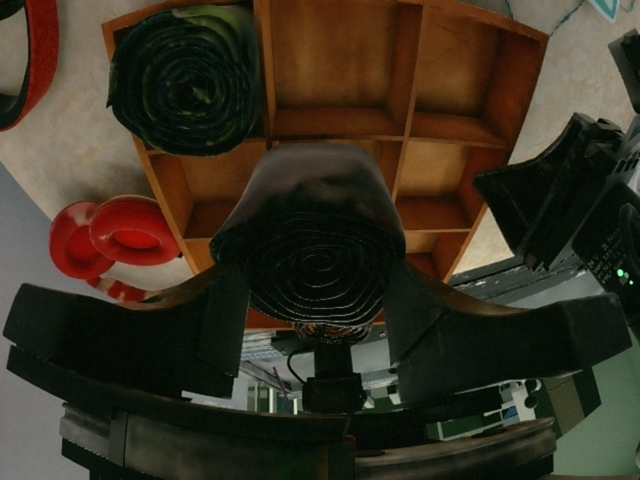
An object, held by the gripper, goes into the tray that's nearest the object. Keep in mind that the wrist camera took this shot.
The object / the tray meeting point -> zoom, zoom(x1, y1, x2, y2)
zoom(180, 20, 510, 350)
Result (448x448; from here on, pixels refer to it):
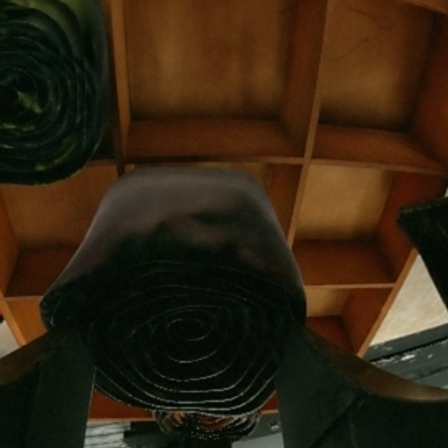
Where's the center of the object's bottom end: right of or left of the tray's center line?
Left
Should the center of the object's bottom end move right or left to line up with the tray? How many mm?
Right, 14 mm
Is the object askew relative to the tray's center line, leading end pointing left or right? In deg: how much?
Right, 3°
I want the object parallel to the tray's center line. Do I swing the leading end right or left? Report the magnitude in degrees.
Left, 3°
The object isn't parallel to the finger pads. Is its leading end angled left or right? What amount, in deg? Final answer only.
0°
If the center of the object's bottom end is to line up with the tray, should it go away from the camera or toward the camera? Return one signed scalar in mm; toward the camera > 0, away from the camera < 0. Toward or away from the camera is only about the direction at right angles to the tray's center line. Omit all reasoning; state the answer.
-3
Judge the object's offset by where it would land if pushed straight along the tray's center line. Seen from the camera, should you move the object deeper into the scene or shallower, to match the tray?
Deeper
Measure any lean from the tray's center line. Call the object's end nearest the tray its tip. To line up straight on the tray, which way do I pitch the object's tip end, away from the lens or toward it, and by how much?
Toward the lens, 8°
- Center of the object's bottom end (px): (185, 245)
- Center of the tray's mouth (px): (212, 233)
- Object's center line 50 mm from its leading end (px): (183, 315)
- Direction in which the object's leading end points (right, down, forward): [0.01, -0.64, 0.77]
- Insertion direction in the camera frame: [-0.06, -0.74, 0.67]
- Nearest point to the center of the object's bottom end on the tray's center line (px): (214, 245)
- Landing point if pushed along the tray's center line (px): (184, 232)
